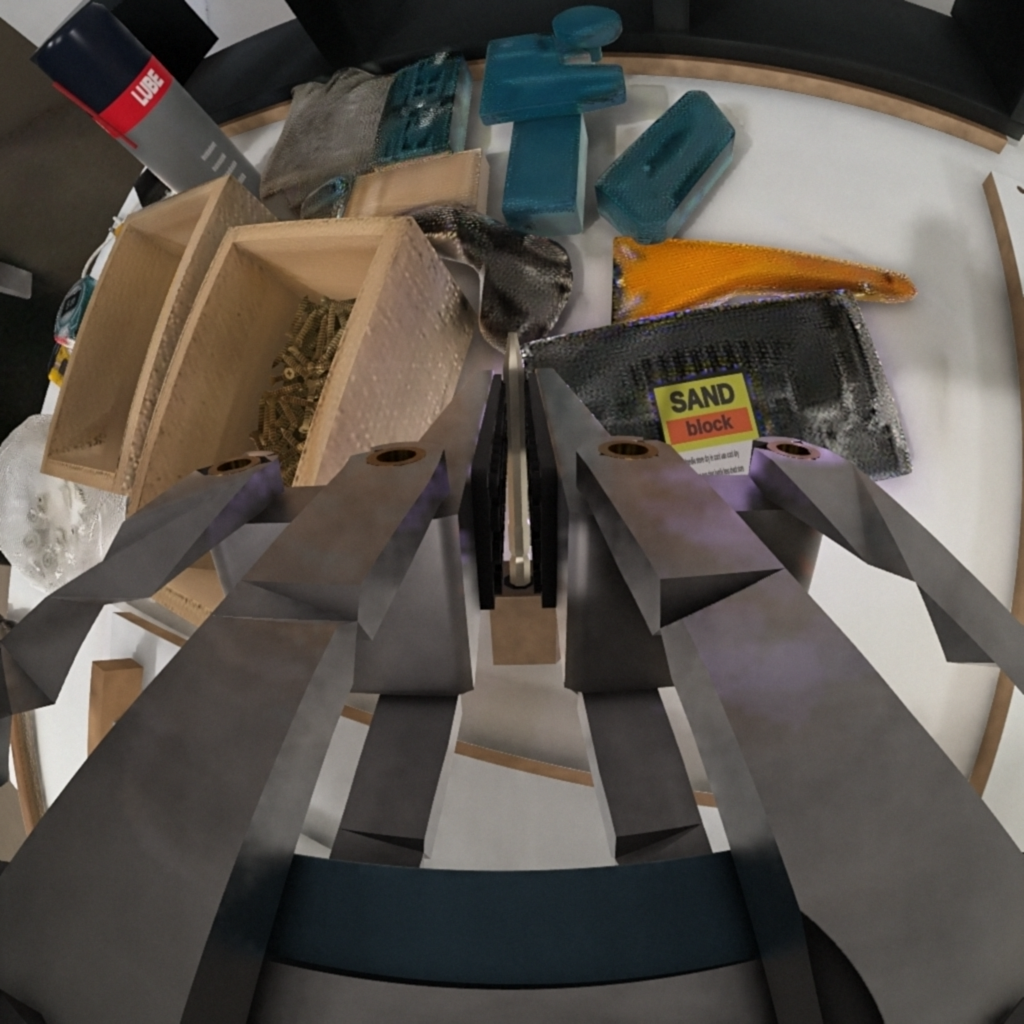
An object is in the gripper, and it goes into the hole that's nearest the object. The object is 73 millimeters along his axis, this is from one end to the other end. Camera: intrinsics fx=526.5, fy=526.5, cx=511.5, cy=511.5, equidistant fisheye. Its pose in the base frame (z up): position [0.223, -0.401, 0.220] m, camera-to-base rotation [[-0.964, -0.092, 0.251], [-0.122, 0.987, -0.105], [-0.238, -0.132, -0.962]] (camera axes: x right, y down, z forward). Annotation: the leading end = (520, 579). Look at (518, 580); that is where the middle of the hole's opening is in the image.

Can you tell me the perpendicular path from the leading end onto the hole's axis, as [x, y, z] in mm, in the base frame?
[1.1, -1.3, -2.0]
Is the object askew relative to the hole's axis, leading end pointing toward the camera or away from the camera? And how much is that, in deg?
Away, 5°
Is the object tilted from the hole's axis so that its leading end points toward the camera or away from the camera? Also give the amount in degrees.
Away, 5°
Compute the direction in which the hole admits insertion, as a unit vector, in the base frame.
[0.00, 0.83, -0.55]
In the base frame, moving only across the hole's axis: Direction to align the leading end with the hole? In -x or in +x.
+x
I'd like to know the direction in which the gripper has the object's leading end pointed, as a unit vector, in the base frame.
[0.02, 0.79, -0.62]
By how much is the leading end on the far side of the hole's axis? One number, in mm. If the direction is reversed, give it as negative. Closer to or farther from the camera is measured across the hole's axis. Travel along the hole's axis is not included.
-2.6
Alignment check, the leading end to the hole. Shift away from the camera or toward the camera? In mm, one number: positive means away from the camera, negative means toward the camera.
2.6
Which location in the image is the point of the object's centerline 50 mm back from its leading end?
(515, 422)
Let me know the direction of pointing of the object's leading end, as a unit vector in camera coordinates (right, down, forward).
[0.03, 0.86, 0.52]
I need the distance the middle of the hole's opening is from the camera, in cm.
16.2 cm
